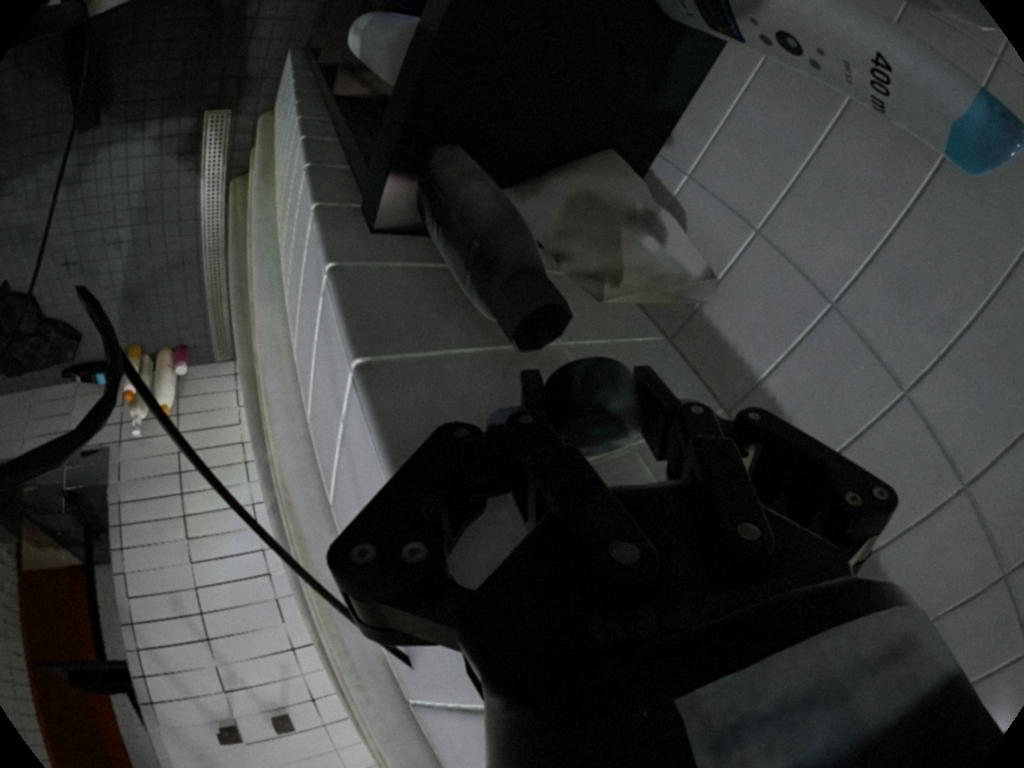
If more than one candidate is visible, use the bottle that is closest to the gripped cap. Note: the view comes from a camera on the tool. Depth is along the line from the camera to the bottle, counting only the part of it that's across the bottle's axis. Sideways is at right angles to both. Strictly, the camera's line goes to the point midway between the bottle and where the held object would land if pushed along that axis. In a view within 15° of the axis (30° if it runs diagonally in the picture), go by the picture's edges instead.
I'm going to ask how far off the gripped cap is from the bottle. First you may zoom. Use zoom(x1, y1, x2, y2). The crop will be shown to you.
zoom(450, 250, 670, 470)
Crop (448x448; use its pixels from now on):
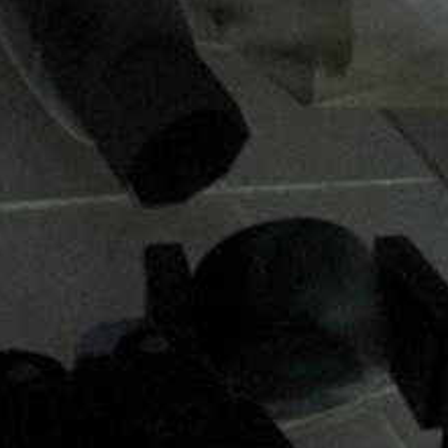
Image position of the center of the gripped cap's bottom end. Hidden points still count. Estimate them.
x=280, y=271
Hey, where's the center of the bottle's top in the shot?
x=188, y=158
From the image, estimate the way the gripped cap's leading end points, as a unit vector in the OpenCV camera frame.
[-0.05, -0.81, 0.58]
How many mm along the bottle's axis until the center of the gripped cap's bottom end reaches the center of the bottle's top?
33 mm
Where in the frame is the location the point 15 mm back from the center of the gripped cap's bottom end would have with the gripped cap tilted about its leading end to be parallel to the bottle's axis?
x=322, y=333
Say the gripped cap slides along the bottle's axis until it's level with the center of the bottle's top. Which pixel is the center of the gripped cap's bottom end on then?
x=197, y=153
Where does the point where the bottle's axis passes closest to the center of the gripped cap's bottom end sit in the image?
x=270, y=277
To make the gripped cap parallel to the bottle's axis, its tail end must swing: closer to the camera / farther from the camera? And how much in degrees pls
14° farther
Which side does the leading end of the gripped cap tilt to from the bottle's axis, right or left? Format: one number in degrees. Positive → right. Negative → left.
+20
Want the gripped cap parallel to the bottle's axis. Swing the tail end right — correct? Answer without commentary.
yes
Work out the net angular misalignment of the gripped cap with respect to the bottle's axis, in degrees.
24
